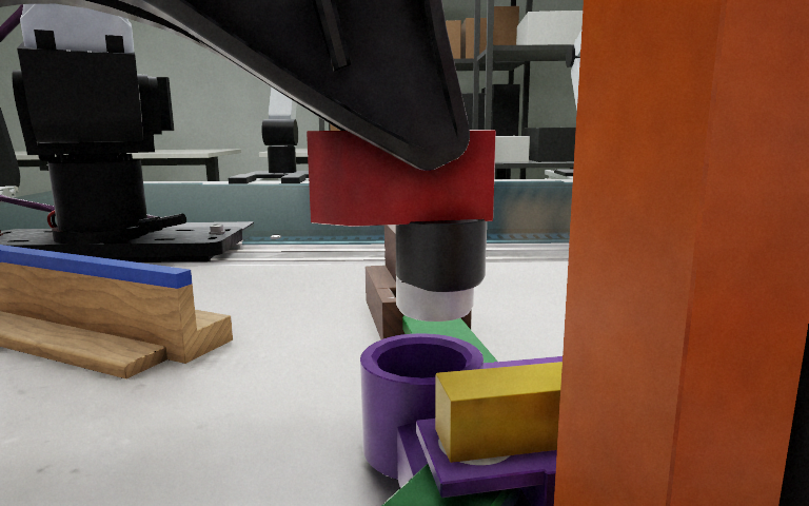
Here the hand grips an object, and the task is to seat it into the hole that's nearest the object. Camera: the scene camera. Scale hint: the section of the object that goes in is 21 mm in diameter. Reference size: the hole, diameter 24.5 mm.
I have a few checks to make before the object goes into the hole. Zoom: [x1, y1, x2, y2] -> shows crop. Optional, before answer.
[320, 120, 630, 430]
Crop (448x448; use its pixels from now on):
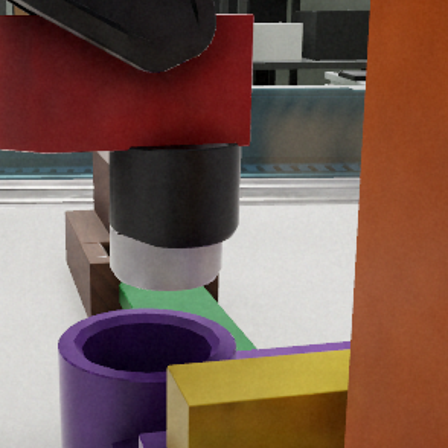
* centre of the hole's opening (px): (146, 340)
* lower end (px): (165, 274)
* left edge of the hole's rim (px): (77, 339)
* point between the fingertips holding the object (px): (121, 86)
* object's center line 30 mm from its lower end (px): (166, 116)
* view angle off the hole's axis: 66 degrees
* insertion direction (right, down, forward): [0.01, 0.98, 0.22]
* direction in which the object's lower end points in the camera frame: [0.01, 0.97, 0.23]
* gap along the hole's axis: 13.0 mm
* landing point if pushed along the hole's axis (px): (165, 338)
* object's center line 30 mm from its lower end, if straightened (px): (166, 116)

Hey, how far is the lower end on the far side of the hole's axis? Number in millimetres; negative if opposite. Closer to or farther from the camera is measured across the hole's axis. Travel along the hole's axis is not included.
0.8
